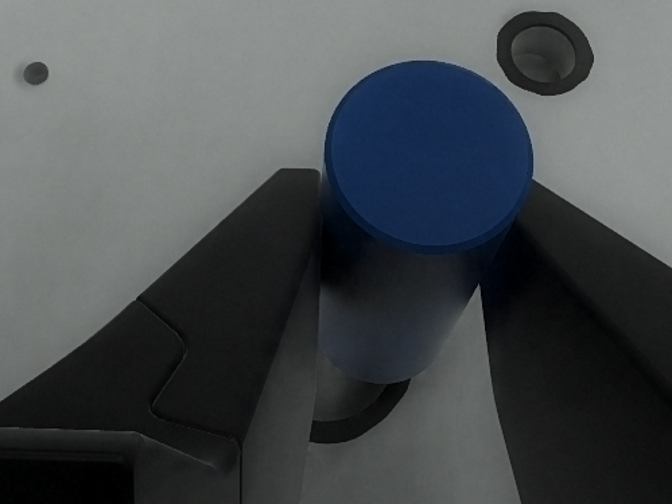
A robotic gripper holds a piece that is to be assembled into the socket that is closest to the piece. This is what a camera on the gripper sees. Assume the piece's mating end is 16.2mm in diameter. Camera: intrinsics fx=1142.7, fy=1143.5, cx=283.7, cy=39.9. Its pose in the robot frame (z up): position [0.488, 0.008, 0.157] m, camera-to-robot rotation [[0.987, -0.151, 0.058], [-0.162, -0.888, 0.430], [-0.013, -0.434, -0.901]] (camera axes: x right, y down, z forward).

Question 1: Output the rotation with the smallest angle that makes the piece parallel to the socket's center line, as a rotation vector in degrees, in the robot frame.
[2, -1, 0]

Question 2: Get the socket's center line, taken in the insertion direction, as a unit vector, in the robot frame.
[0.00, 0.00, -1.00]

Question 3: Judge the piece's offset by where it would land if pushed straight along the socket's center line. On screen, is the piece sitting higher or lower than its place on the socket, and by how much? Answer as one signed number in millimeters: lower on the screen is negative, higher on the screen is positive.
+2.5 mm

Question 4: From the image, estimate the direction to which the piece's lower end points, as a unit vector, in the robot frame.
[-0.02, -0.03, -1.00]

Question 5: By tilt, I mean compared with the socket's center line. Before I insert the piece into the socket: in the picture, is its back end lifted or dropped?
Lifted

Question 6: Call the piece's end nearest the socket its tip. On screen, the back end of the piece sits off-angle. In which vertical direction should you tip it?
Down

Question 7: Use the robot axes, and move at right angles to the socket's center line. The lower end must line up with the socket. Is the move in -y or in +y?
-y

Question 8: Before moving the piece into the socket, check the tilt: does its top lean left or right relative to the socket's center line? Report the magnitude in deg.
0.8° right

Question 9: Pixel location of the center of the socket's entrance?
[324, 347]

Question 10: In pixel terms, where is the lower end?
[379, 312]

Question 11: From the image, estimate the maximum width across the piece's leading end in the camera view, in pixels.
143

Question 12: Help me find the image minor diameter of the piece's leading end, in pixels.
137

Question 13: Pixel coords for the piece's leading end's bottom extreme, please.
[382, 384]

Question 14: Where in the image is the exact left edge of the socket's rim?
[252, 347]

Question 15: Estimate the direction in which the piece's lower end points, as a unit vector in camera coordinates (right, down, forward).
[0.00, 0.46, 0.89]

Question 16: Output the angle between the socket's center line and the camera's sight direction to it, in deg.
10.7

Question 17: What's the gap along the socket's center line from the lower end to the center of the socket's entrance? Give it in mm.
Can't tell exactly from nearly end-on: probably 5 to 20 mm. A side view would settle it.

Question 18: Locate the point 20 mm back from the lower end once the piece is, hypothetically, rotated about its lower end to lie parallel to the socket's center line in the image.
[392, 268]

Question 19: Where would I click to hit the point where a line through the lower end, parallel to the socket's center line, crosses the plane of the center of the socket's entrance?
[375, 326]
